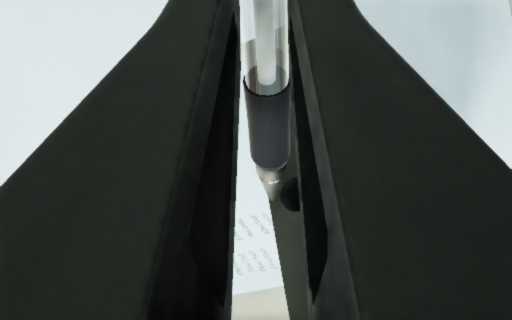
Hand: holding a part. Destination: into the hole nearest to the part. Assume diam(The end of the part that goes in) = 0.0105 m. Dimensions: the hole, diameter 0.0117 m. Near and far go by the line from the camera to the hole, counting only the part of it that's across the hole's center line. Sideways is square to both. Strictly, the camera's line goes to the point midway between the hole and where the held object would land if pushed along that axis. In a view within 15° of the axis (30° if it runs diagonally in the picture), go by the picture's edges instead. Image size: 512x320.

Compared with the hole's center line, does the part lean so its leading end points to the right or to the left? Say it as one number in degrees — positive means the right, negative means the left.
-20
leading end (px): (272, 199)
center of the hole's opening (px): (298, 193)
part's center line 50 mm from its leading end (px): (267, 88)
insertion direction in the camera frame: [0.41, 0.45, 0.80]
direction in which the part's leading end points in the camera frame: [0.05, 0.56, 0.82]
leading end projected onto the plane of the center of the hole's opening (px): (274, 201)
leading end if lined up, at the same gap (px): (296, 191)
